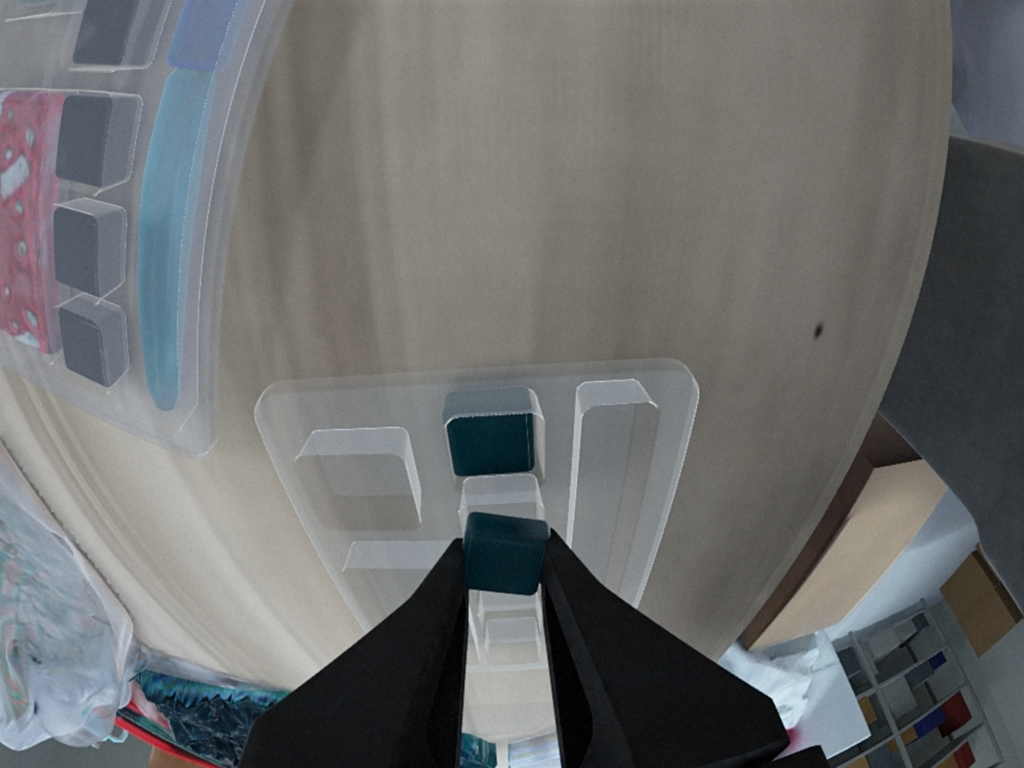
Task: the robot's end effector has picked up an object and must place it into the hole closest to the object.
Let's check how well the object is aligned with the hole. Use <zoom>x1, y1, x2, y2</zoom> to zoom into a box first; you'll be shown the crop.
<zoom>420, 460, 560, 600</zoom>
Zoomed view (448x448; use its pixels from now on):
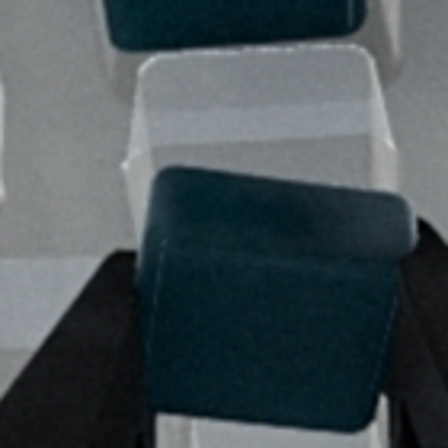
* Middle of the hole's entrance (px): [265, 234]
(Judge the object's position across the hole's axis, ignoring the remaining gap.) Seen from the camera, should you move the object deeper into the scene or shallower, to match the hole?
Deeper
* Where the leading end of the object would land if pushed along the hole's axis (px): [264, 214]
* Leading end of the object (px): [266, 262]
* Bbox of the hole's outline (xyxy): [117, 133, 400, 319]
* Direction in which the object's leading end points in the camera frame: [0.00, -0.37, 0.93]
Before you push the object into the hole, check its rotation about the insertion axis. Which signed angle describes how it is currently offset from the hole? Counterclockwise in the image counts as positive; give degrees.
-11°
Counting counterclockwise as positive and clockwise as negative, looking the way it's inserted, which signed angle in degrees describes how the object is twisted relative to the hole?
-11°
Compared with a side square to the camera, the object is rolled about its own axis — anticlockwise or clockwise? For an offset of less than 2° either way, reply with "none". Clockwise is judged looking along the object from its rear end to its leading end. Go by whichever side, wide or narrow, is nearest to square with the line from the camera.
Clockwise
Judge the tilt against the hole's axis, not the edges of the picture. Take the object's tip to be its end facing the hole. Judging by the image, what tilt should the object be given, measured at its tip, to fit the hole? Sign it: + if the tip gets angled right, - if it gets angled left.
-3°
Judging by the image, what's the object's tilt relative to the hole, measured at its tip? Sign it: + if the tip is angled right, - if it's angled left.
3°
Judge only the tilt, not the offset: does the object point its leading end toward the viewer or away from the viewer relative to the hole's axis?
Away
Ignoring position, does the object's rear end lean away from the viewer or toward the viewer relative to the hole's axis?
Toward
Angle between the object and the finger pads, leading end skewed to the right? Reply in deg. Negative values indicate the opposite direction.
2
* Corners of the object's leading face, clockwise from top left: [154, 149], [415, 182], [367, 359], [130, 332]
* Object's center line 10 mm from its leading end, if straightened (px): [272, 364]
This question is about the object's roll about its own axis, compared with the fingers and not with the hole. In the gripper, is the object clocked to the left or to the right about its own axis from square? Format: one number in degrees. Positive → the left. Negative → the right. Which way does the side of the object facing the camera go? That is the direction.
-9
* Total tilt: 10°
